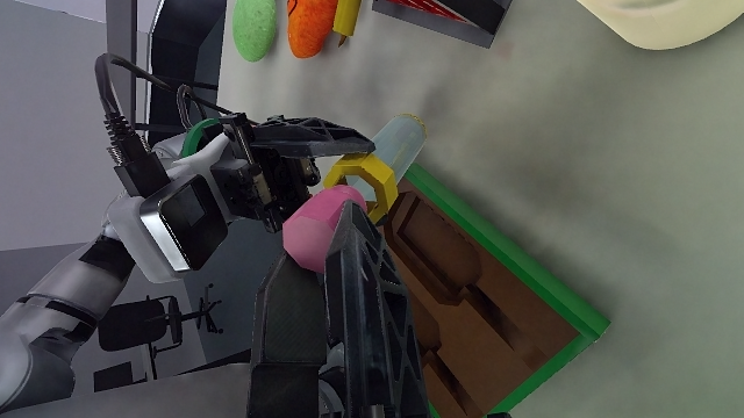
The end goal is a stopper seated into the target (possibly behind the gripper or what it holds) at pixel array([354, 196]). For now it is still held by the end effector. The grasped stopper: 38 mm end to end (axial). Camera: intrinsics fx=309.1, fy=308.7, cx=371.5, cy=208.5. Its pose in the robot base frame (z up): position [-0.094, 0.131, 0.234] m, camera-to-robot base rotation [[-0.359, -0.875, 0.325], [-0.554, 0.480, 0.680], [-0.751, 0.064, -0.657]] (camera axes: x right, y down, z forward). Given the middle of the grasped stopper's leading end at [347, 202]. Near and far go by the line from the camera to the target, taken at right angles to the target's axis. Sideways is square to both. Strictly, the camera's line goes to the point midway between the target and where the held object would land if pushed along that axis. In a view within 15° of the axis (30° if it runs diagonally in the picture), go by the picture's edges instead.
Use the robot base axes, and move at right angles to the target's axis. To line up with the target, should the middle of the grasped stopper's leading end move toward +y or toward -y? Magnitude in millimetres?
0.4 mm +y
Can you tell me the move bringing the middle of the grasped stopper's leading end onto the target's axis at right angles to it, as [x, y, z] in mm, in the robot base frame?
[-0.6, 0.4, -0.4]
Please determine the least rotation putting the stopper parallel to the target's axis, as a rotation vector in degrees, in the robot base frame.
[-9, 0, -6]
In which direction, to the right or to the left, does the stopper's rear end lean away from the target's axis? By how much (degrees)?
1° right
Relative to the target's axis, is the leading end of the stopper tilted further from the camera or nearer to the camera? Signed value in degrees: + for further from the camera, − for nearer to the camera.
11
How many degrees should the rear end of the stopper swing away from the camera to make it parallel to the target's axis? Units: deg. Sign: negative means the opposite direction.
11
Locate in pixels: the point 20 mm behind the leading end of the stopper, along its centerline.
[331, 223]
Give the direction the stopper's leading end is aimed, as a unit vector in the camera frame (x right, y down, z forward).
[0.29, -0.46, 0.84]
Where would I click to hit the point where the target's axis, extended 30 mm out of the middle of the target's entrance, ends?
[324, 232]
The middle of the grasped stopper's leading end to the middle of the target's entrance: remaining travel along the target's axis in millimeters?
7.1 mm
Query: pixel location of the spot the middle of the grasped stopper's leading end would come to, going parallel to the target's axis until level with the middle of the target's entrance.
[354, 194]
